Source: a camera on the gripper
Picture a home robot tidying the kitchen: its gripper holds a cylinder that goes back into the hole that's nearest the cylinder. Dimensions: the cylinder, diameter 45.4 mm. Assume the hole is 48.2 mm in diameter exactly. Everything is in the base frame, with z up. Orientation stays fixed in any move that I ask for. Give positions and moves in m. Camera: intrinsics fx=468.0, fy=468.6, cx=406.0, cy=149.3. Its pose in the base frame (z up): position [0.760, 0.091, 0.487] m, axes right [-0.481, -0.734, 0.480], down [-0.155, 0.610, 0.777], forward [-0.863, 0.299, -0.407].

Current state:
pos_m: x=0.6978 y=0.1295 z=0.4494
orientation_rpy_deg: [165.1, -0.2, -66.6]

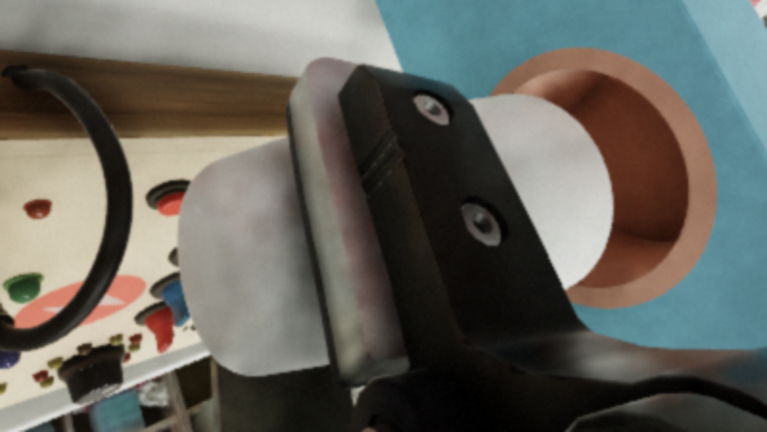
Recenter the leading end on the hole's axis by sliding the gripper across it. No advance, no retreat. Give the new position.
x=0.7020 y=0.1210 z=0.4534
